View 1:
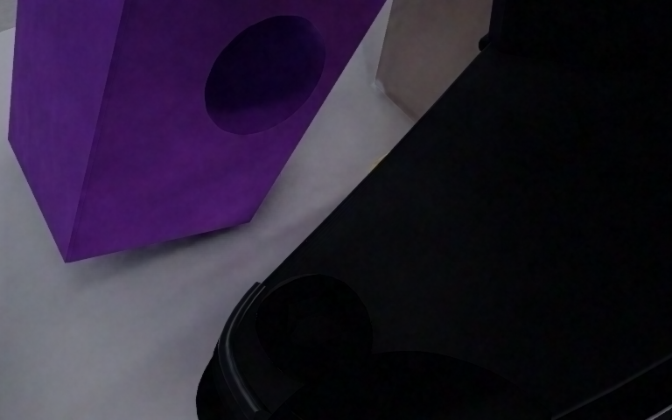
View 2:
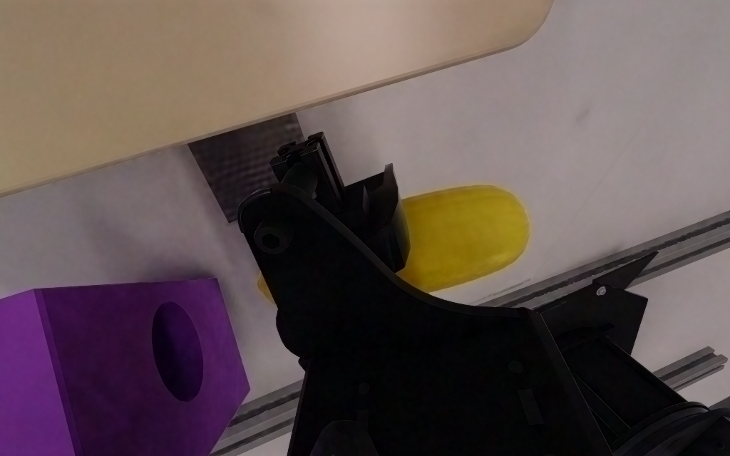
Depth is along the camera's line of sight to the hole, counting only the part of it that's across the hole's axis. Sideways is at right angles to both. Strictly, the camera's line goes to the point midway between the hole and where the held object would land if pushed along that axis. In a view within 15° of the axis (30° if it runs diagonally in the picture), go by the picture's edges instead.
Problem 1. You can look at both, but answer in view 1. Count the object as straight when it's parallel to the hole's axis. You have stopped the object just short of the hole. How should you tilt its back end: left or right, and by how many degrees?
Left, 13.2°
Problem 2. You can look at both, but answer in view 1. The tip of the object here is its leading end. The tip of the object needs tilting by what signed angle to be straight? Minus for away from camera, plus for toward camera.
+12.1°
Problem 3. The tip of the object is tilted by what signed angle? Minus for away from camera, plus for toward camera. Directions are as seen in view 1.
-12.1°
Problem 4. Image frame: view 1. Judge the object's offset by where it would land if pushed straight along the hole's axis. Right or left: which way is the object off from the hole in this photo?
It's off to the right.
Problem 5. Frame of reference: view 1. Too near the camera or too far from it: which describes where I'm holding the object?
Too far from it.
